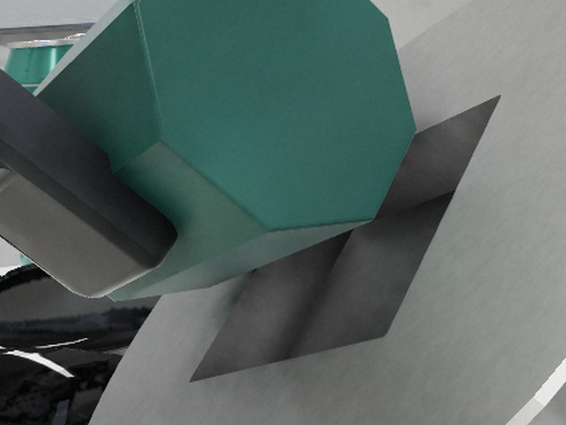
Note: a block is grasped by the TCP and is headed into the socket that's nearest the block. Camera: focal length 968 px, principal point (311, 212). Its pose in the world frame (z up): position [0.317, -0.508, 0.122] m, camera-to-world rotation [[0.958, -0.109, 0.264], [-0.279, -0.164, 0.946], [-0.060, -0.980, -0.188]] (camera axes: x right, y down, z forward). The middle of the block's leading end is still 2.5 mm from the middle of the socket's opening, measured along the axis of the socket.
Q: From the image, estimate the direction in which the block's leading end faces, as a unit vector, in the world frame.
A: [0.70, 0.01, -0.72]
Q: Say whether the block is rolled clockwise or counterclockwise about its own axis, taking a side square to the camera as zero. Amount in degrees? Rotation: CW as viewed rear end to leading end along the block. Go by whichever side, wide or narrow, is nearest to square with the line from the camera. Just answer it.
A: 35.3° counterclockwise
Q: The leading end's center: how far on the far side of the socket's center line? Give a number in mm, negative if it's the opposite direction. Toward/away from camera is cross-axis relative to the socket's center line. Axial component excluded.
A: 11
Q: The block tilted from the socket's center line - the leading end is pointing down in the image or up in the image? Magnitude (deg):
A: 1.9° up
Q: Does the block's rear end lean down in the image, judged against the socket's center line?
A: Yes
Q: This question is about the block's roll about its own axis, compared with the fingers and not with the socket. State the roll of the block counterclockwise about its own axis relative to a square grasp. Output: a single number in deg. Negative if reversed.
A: 1.1
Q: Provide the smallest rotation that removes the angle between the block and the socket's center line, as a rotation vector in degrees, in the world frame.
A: [0, 2, 0]
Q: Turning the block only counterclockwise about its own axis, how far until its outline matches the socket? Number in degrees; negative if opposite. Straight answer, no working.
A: -0.5
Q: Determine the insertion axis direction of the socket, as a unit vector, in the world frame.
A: [0.67, 0.00, -0.74]
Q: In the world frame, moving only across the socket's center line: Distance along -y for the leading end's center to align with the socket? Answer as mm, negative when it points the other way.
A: 11
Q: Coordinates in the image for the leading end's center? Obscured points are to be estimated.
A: (304, 215)
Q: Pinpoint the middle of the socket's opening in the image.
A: (338, 244)
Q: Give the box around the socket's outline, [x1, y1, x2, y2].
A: [187, 93, 502, 382]
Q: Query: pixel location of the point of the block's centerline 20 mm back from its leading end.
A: (198, 123)
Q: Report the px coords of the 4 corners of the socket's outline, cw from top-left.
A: (307, 184), (502, 93), (385, 336), (187, 382)
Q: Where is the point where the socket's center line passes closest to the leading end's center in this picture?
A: (325, 232)
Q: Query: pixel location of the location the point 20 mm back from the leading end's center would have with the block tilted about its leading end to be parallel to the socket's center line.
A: (201, 119)
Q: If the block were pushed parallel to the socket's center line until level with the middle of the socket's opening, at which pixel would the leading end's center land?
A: (316, 227)
